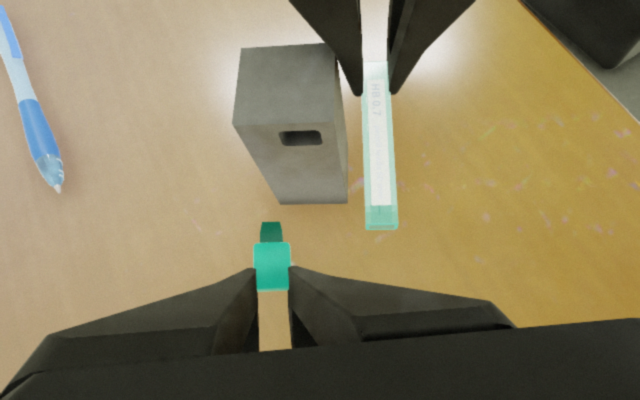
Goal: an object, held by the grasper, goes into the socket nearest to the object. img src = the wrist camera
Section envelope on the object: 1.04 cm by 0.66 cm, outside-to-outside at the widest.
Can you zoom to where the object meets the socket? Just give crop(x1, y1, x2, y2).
crop(170, 70, 410, 310)
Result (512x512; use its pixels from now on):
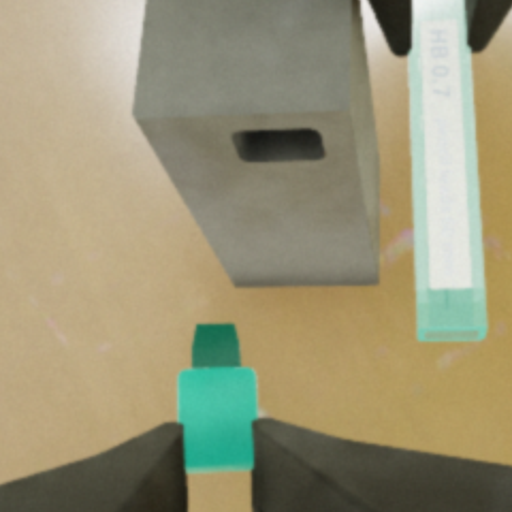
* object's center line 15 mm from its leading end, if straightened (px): (207, 435)
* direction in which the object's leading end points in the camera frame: [-0.07, -0.93, 0.37]
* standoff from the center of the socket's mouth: 27 mm

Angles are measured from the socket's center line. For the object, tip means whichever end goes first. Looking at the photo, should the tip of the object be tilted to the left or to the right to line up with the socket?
To the right.
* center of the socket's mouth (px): (278, 146)
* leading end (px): (215, 326)

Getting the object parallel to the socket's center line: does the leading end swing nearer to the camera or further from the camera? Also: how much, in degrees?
nearer, 1 degree

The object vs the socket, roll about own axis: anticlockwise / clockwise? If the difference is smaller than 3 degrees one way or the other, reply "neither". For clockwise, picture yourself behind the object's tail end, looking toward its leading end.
clockwise

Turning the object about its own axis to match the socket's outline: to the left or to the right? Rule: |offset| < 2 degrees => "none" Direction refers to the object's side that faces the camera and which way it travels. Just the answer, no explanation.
left

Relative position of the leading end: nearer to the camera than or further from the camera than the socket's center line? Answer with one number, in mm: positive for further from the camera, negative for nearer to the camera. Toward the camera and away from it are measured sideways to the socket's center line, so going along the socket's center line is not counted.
+3

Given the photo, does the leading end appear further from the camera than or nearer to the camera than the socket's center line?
further
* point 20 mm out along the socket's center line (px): (272, 273)
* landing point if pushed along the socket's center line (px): (228, 151)
